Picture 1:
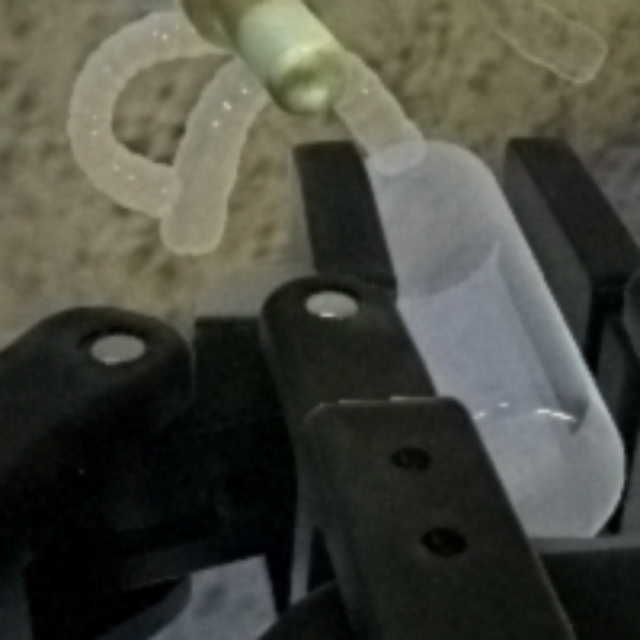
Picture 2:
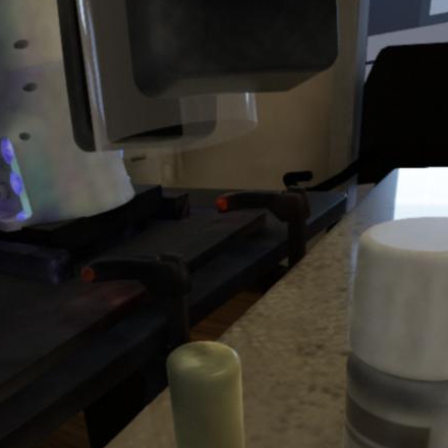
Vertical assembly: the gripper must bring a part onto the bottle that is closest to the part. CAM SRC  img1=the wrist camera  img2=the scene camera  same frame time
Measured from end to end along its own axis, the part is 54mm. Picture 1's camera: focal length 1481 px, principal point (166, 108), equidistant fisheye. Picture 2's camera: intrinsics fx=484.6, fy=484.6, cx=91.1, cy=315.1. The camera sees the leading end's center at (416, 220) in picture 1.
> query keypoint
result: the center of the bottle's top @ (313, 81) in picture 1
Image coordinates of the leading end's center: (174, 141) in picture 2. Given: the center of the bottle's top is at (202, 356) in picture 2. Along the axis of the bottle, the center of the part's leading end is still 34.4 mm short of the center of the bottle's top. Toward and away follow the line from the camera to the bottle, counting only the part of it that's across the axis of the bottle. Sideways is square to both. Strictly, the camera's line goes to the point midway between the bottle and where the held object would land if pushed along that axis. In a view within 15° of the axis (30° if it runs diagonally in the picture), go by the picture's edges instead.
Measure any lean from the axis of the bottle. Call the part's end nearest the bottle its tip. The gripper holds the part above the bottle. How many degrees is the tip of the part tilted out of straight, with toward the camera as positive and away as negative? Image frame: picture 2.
+16°
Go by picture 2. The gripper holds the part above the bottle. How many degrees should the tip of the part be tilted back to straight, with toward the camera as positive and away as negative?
-16°
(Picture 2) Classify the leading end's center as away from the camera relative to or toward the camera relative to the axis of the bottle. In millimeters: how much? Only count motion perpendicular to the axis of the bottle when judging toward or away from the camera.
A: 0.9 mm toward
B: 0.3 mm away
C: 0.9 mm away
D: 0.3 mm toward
A
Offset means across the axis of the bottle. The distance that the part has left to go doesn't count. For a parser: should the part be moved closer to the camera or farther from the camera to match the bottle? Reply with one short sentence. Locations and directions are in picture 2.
It should be moved farther from the camera.
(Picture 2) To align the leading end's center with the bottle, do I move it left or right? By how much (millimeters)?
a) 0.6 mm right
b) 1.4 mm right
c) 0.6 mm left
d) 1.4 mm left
b
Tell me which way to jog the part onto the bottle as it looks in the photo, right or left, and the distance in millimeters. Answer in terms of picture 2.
Right, 1.4 millimeters
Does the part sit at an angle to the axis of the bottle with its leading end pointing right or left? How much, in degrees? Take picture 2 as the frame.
Right, 1°
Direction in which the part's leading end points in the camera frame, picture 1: [-0.02, -0.37, 0.93]
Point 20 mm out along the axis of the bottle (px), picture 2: (193, 241)
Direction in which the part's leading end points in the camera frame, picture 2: [0.13, 0.98, 0.16]
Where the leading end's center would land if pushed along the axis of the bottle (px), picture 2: (193, 360)
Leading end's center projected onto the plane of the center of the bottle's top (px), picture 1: (314, 92)
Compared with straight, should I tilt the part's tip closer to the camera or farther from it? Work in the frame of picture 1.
Closer to the camera.
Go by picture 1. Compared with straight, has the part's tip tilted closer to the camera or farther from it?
Farther from the camera.
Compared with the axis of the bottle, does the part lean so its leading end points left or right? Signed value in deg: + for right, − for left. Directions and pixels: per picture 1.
8
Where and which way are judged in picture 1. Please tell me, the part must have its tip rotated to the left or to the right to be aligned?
To the left.
